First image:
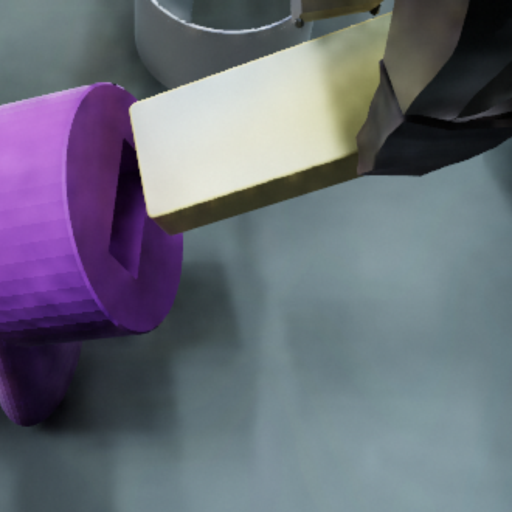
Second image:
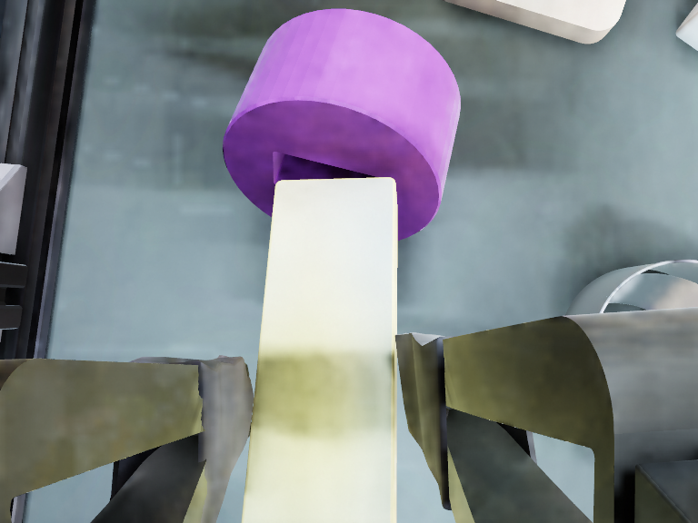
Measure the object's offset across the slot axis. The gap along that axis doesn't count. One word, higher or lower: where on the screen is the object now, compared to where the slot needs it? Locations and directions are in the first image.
higher
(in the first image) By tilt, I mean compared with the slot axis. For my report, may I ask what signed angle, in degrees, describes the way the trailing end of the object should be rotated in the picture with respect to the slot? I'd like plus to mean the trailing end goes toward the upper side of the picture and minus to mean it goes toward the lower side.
-8°
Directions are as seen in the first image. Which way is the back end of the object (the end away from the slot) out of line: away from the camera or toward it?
Away from the camera
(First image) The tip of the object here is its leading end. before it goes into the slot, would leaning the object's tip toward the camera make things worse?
yes
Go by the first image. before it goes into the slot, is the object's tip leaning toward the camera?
yes
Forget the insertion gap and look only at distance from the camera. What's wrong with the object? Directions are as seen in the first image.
Too close to the camera.
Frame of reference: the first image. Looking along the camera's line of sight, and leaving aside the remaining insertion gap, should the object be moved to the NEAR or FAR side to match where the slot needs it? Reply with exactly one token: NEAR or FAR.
FAR
